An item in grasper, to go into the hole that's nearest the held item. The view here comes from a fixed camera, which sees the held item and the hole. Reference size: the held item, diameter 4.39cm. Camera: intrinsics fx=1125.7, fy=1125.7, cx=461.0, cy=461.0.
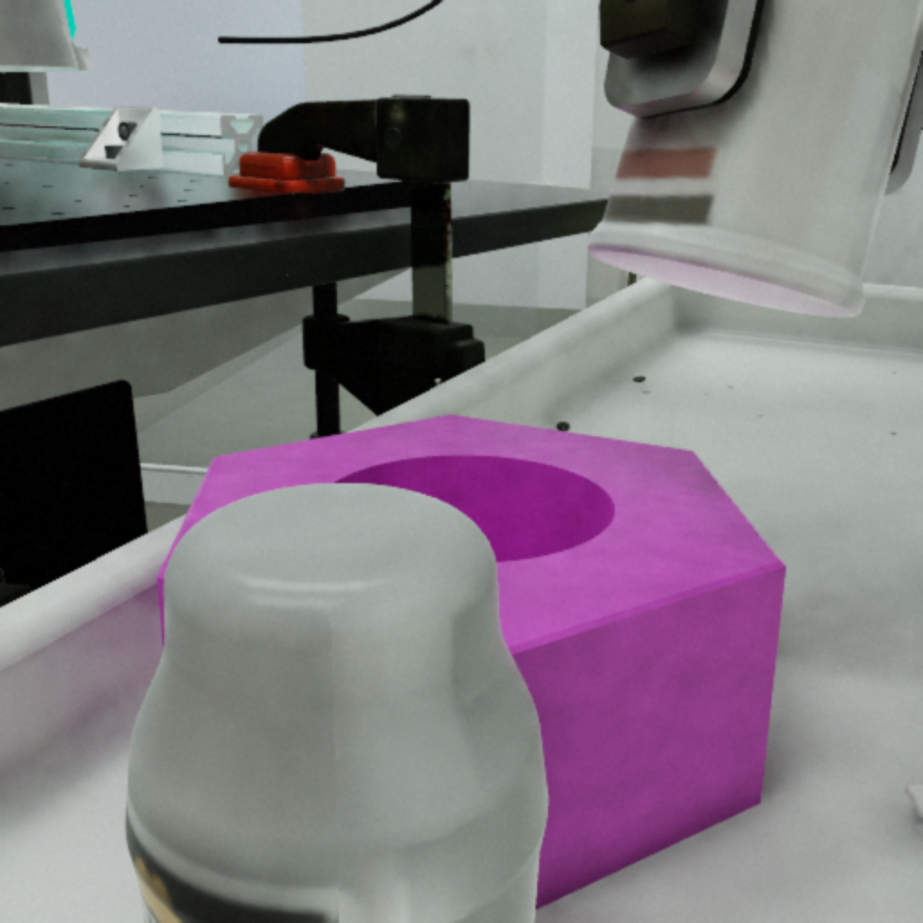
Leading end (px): (719, 285)
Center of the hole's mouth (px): (465, 502)
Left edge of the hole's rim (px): (320, 495)
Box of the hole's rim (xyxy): [316, 455, 614, 563]
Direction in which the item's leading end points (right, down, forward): [-0.25, 0.96, 0.11]
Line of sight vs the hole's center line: 69°
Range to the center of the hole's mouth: 18.5 cm
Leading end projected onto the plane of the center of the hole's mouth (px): (702, 490)
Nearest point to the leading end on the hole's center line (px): (467, 291)

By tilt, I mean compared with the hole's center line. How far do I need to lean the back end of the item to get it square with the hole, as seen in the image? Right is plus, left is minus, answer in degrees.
-12°

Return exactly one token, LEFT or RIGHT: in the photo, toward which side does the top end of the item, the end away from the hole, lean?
RIGHT

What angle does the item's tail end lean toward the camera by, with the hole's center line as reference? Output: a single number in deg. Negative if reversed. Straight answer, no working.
-14

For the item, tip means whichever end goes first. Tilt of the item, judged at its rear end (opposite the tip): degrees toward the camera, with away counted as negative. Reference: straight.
-14°

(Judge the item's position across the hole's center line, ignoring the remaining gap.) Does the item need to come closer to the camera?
Yes.

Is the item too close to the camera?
No.
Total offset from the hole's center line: 40.7 mm
